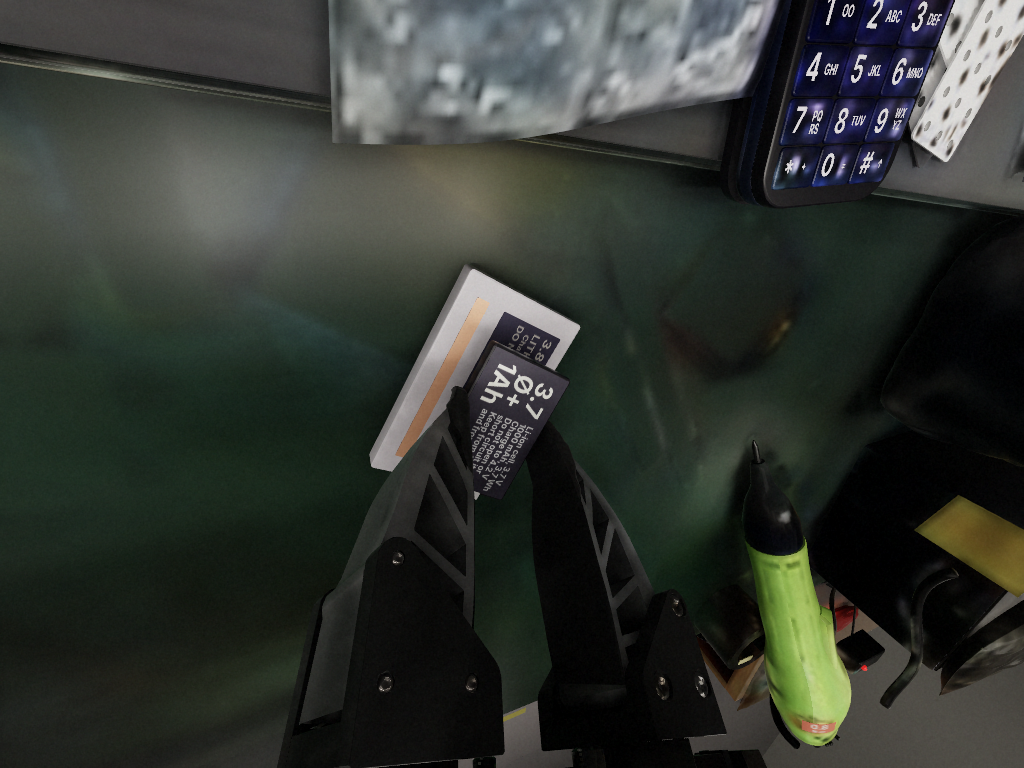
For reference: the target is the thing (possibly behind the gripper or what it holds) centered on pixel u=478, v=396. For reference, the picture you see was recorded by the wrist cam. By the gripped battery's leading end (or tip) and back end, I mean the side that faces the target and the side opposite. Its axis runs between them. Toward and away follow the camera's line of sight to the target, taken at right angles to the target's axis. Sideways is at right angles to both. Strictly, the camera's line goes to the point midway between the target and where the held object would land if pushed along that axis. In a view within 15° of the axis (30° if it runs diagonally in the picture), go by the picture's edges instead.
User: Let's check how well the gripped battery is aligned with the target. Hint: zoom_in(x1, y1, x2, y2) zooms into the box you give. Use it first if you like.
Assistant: zoom_in(280, 210, 670, 600)
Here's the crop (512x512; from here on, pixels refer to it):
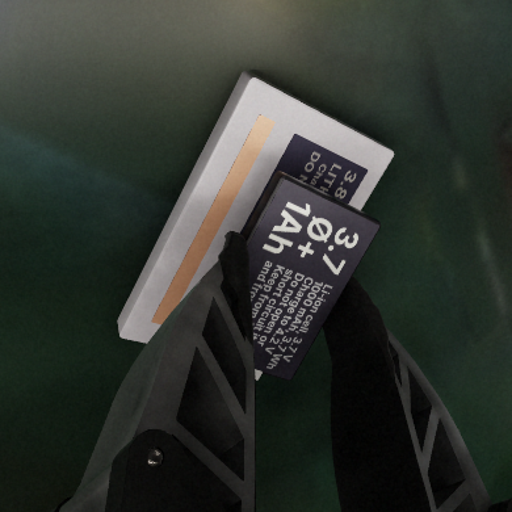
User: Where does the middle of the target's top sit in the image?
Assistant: [260, 244]
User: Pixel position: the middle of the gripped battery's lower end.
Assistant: [281, 278]
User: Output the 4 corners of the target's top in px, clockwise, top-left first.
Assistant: [252, 74], [398, 152], [266, 370], [116, 339]
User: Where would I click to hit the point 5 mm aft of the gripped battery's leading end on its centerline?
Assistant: [287, 287]
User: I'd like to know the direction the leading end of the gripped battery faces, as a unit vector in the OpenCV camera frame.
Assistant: [-0.33, -0.35, 0.88]
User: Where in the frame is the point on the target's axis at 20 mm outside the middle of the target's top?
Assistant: [282, 279]
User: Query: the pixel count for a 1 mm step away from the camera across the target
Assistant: 2.8
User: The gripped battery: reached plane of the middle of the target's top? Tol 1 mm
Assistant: No
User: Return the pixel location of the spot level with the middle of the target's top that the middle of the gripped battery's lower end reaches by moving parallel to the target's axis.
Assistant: [260, 245]
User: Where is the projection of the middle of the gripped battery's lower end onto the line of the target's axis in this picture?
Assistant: [281, 278]
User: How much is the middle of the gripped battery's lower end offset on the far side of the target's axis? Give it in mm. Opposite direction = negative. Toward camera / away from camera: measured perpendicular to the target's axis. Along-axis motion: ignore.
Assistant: 0.2
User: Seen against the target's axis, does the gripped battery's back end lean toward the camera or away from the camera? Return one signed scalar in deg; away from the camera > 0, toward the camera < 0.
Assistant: -6.9
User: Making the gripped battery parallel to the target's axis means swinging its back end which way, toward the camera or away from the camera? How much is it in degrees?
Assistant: 6.9° away
